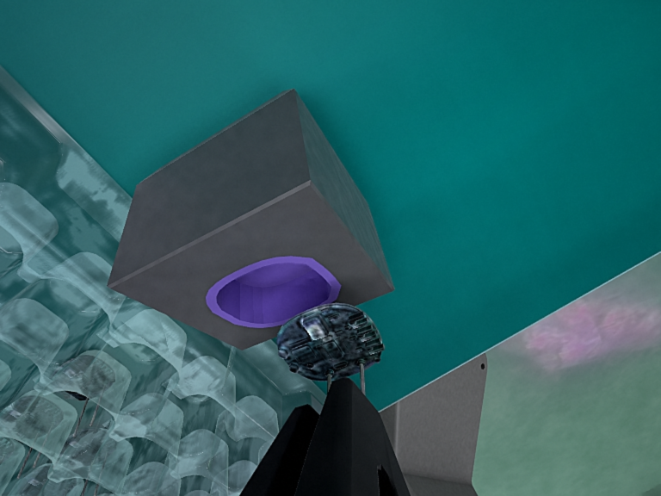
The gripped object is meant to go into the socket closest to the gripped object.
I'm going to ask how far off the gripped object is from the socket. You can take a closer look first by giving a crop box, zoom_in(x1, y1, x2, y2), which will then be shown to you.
zoom_in(120, 150, 460, 490)
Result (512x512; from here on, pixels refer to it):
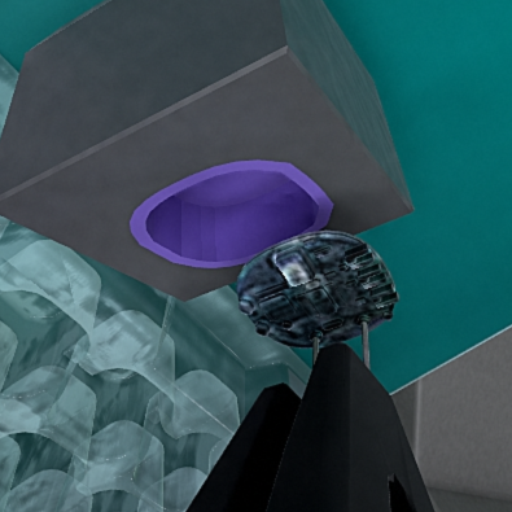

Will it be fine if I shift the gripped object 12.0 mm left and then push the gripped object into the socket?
No. Tilt the gripped object's rear end 13.4° right and 24.0° away from the camera, pivoting on its leading end. Then make that move, and slide it straight in.
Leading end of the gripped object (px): x=316, y=290
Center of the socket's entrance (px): x=233, y=220
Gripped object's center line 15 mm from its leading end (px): x=305, y=369
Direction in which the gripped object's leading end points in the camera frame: [0.09, -0.45, 0.89]
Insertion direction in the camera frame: [-0.15, -0.76, 0.63]

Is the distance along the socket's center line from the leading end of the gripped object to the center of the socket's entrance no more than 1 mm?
No
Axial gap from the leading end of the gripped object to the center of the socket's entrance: 15.3 mm
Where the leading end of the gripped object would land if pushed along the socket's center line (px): x=303, y=207
